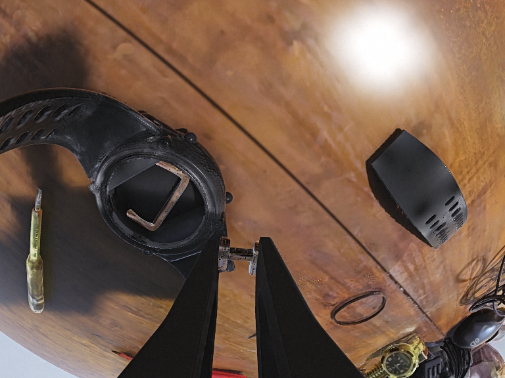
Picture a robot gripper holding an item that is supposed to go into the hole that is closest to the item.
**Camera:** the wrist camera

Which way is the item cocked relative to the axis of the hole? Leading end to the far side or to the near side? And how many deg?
0 deg

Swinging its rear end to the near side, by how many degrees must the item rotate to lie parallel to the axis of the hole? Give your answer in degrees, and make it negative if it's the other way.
0

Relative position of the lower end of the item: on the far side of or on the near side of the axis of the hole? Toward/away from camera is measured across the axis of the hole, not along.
Far side

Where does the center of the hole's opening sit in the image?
(152, 207)

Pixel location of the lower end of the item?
(239, 253)

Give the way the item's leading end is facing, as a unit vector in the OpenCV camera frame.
[-0.03, -0.52, 0.85]

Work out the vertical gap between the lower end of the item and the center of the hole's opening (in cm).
0.74 cm

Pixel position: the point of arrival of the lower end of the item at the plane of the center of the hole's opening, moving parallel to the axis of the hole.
(240, 237)

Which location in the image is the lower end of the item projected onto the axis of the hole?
(145, 221)
